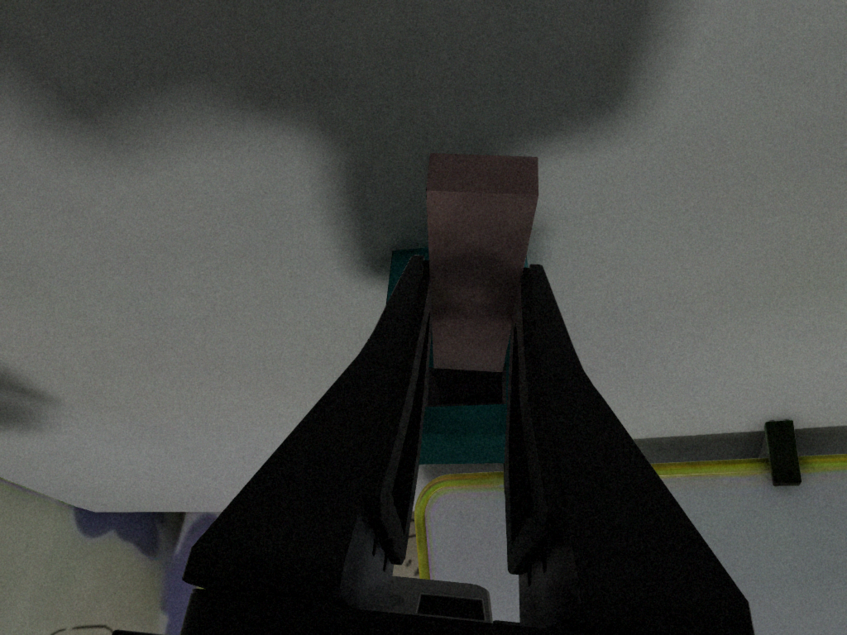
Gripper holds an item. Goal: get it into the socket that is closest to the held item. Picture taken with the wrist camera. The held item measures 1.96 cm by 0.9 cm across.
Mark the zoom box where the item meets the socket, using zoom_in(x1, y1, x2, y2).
zoom_in(310, 180, 560, 430)
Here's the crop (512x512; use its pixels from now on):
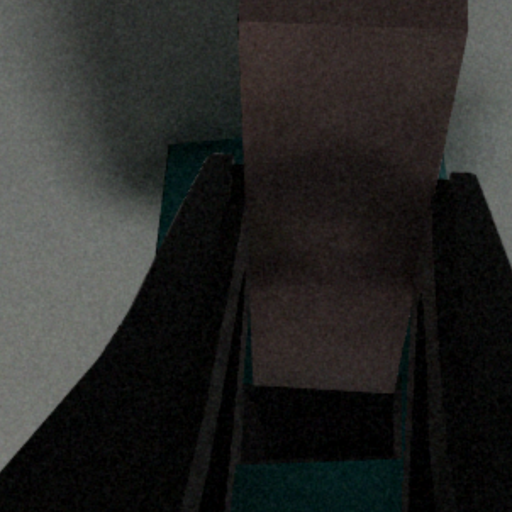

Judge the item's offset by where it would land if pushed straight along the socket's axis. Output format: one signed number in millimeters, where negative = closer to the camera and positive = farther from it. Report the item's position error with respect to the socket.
0.9

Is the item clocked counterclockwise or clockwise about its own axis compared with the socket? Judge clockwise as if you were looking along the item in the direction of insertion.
clockwise

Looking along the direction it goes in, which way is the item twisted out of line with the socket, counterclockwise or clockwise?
It's twisted 2° clockwise out of line.

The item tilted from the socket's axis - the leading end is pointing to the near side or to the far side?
far side

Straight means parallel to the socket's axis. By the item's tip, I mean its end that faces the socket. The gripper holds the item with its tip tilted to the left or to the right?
The tip is tilted to the left.

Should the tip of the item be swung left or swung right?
It should be swung right.

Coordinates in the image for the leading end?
(324,360)

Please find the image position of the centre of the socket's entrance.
(317,420)

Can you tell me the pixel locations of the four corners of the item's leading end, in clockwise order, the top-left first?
(257,328), (394,336), (393,394), (253,385)

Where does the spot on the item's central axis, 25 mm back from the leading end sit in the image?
(331,274)

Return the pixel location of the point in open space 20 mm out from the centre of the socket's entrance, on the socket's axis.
(292,355)

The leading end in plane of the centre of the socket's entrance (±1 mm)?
no

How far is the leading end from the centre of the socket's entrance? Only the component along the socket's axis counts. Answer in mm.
14.3 mm

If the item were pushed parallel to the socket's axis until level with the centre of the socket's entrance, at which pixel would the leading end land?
(340,406)

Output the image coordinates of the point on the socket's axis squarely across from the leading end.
(299,375)
